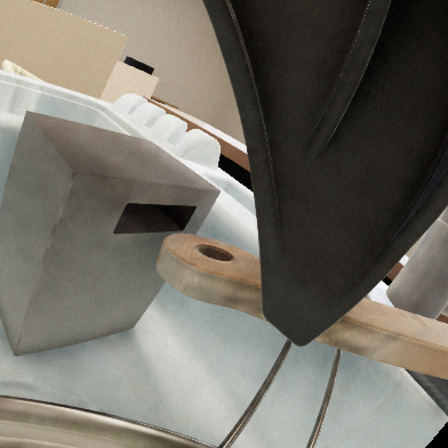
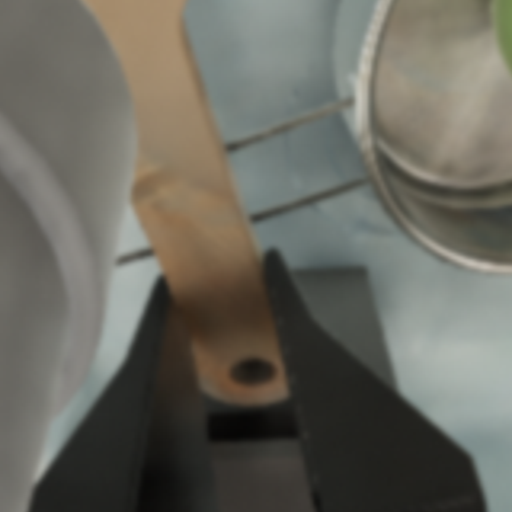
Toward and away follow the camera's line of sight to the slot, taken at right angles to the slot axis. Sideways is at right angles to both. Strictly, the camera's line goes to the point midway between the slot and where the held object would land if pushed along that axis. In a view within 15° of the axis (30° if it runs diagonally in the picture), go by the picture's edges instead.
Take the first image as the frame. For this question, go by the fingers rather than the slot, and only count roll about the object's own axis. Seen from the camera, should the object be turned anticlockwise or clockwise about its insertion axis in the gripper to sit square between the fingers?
Anticlockwise

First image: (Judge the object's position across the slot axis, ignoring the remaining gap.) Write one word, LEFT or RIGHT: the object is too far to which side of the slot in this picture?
LEFT

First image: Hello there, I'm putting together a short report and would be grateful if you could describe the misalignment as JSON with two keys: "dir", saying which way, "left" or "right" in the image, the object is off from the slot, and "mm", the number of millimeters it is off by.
{"dir": "left", "mm": 3.9}

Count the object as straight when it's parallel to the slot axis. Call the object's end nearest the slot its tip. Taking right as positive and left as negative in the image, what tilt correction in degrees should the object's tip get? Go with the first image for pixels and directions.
20°

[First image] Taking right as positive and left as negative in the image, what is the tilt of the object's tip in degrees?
-20°

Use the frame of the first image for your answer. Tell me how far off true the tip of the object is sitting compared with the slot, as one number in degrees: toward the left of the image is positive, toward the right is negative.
20°

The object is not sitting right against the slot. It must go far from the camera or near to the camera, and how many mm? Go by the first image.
Near to the camera, by 3.0 mm.

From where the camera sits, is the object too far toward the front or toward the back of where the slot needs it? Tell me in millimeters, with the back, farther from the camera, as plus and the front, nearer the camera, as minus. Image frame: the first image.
+3.0 mm

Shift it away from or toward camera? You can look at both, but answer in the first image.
Toward
